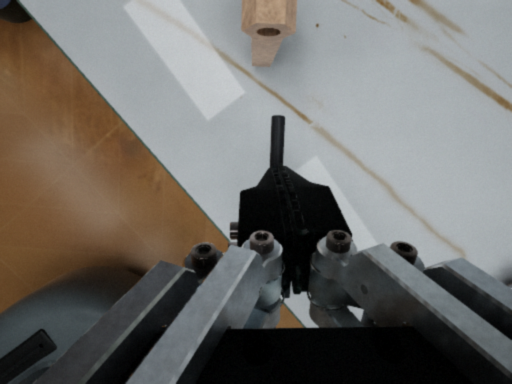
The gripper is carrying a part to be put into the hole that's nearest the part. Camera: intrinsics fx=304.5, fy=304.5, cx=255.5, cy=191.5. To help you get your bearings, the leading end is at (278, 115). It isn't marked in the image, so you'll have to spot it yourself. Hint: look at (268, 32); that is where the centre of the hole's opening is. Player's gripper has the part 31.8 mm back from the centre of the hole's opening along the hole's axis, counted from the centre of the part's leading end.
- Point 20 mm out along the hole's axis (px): (266, 85)
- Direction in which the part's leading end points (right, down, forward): [0.03, -0.98, -0.19]
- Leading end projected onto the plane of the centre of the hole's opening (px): (281, 33)

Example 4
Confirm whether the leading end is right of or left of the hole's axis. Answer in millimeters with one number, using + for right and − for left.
5.1

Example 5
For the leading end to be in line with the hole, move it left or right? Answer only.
Left
